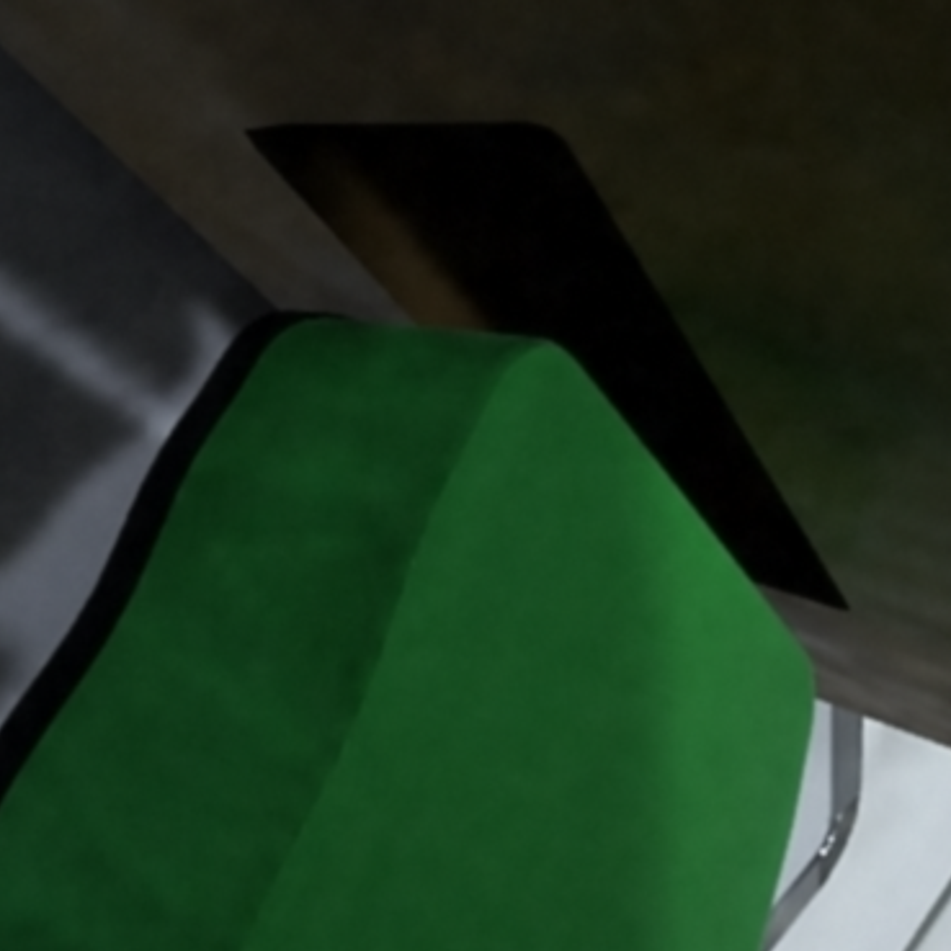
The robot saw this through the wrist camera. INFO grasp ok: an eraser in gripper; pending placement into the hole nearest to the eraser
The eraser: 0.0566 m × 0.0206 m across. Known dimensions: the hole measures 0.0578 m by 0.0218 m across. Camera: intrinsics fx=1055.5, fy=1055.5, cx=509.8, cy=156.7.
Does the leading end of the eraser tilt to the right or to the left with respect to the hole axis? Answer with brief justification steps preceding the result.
Leading end at (586, 497)
20 mm back along its center line: (470, 810)
If it were straight, that would be at (461, 805)
The difference has a component of 9.4 px to the right
At about 17.04 px/mm, that's 9.4 / 17.04 = 0.6 mm
Its tail end leans asin(0.6 / 20) = 2° that way, so its leading end points to the left
Answer: left
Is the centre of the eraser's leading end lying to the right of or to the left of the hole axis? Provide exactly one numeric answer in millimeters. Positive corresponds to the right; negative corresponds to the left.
2.0
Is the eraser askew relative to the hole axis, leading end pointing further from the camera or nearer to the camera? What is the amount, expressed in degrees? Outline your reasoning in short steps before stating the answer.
If it were straight, the eraser would be seen about 75° from end-on
It's seen about 75° from end-on
Its tail end leans 75 - 75 = 0°
Answer: 0°
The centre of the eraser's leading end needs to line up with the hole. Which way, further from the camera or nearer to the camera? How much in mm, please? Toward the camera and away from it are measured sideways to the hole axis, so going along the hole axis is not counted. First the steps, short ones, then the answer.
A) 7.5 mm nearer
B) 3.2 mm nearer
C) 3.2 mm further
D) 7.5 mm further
Leading end at (586, 497), hole at (592, 405)
Gap along the axis ≈ 3.6 mm
Pushed straight in, it lands at (606, 450)
Its miss has a component of 34.9 px further from the camera
Scale that way ≈ 4.63 px/mm
Offset = 34.9 / 4.63 = 7.5 mm
Answer: A
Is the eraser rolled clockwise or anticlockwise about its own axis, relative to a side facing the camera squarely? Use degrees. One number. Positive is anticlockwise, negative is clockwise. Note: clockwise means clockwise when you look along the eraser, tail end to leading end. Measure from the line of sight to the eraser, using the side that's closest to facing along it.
31
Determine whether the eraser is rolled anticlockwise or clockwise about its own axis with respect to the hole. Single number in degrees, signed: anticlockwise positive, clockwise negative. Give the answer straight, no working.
1
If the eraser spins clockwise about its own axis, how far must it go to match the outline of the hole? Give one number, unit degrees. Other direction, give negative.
1
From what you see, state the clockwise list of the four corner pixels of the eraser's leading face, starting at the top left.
(272, 278), (559, 317), (824, 663), (602, 595)
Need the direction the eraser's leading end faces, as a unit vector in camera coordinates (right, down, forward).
[0.39, -0.77, 0.50]
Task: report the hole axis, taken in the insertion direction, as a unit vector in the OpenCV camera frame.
[0.41, -0.77, 0.48]
